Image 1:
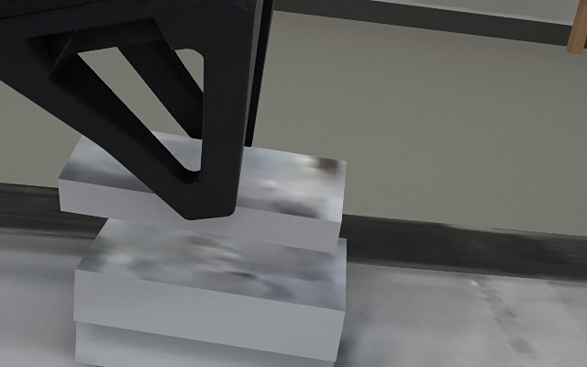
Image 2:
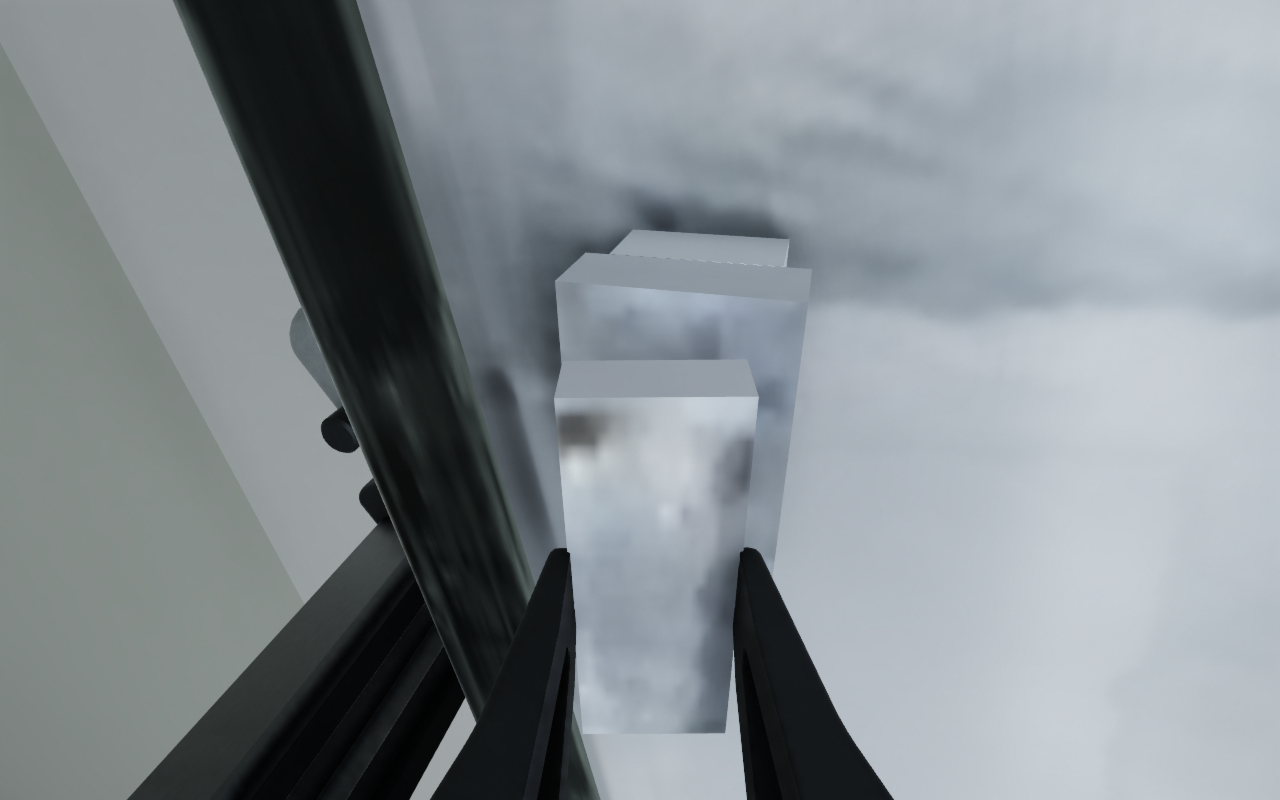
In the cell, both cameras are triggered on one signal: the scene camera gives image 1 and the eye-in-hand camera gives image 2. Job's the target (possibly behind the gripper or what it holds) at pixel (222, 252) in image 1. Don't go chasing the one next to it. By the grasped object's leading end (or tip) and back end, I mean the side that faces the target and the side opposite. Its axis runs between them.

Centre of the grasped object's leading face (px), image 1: (207, 200)
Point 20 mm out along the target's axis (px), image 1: (228, 193)
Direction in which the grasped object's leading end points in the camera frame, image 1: [-0.11, 0.78, 0.61]
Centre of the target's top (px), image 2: (672, 469)
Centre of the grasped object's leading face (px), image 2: (653, 548)
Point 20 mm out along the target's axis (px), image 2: (648, 534)
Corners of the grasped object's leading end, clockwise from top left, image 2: (562, 360), (747, 359), (719, 683), (586, 683)
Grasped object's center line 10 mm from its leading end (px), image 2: (654, 588)
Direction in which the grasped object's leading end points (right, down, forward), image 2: [0.00, -0.51, 0.86]
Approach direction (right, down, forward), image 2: [0.25, -0.49, 0.83]
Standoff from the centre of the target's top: 16.9 mm
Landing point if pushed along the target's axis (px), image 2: (672, 493)
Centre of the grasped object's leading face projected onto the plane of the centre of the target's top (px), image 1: (202, 249)
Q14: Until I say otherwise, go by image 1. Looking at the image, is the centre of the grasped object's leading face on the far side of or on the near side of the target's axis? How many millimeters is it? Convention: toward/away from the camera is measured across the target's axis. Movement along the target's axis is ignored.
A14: Far side, 0.5 mm
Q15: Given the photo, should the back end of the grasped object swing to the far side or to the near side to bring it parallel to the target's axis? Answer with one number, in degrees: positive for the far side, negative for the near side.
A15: 15
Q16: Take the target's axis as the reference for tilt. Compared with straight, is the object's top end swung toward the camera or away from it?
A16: The top end is swung toward the camera.
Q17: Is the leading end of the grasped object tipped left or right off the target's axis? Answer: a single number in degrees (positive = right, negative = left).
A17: 2
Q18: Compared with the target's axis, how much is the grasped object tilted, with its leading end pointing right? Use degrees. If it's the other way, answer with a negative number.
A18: 2
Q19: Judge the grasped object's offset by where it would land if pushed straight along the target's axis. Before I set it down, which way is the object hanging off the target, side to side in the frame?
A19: Left
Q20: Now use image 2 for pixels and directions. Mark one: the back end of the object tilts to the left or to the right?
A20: right
